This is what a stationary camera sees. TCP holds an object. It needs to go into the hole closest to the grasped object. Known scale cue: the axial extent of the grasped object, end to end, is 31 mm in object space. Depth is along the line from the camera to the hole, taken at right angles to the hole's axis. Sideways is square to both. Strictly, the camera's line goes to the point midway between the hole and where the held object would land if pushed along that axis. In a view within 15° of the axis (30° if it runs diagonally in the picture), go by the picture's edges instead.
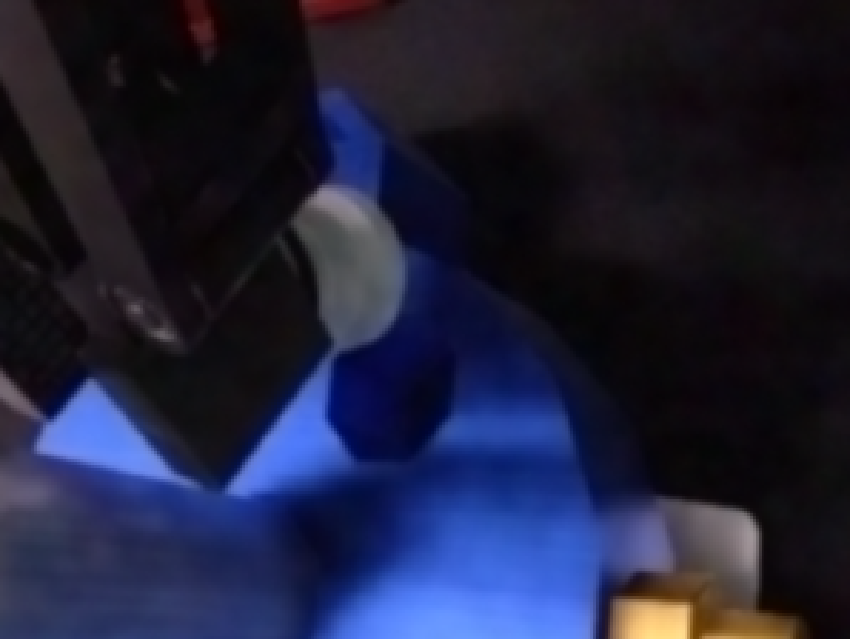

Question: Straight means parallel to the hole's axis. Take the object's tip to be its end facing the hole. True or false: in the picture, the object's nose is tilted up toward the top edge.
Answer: True

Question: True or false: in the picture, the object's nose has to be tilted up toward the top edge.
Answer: False

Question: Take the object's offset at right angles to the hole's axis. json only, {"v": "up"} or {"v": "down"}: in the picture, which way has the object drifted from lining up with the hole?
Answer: {"v": "up"}
